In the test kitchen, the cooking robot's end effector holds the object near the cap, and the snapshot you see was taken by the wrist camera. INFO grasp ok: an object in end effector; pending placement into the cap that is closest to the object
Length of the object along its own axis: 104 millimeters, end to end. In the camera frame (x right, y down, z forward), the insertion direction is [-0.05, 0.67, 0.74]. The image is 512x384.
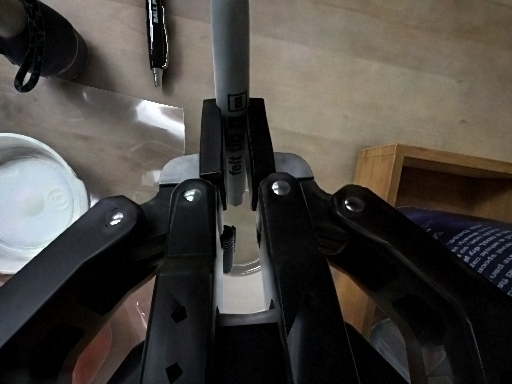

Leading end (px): [235, 205]
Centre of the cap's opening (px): [224, 232]
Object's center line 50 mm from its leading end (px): [234, 139]
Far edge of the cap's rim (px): [224, 225]
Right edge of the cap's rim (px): [232, 232]
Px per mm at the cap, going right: 1.6
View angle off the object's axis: 33°
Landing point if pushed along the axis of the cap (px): [236, 234]

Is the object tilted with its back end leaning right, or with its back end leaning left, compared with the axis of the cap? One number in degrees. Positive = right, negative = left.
-1

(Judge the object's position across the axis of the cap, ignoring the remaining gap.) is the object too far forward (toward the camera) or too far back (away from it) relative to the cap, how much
too far forward, 1.8 mm

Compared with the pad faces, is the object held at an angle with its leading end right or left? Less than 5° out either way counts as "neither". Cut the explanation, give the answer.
neither

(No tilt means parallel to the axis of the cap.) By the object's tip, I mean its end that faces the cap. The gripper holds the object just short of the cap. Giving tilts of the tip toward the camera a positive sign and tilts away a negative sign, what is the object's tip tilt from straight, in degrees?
-7°

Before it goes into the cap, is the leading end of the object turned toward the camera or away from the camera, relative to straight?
away
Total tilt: 7°
